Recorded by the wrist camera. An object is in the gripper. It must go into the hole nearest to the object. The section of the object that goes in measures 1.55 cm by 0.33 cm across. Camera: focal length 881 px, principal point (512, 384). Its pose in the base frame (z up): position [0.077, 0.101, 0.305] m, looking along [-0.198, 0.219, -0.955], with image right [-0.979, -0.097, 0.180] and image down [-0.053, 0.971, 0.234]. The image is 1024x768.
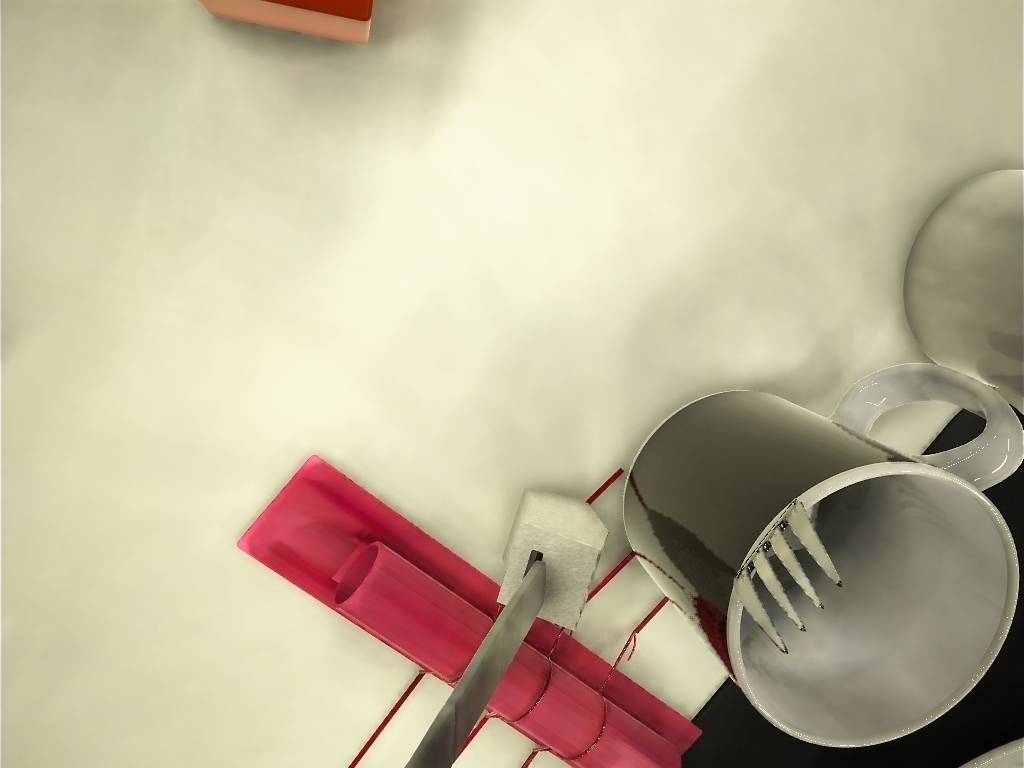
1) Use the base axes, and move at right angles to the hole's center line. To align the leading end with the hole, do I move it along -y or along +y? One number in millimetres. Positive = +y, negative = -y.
-1

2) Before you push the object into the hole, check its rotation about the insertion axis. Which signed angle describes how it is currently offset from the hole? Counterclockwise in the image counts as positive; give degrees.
+14°

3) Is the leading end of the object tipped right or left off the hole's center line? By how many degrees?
left, 1 degree

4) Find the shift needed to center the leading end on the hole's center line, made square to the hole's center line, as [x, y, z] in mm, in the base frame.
[3.3, -1.2, -1.6]

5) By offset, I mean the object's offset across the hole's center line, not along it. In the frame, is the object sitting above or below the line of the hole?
Below

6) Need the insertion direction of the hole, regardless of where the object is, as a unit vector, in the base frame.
[-0.39, 0.13, -0.91]

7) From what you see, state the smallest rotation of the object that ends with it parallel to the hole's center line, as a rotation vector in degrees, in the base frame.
[0, 1, 0]

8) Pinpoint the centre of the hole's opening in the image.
(530, 574)

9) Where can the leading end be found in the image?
(540, 580)

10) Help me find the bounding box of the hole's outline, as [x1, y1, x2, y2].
[517, 549, 544, 599]

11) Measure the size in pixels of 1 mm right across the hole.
3.0

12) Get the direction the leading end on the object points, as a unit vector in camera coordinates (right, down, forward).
[0.20, -0.06, 0.98]

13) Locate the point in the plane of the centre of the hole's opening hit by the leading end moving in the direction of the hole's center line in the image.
(541, 580)

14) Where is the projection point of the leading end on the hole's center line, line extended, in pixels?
(530, 574)

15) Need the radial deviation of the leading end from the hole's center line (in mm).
4 mm
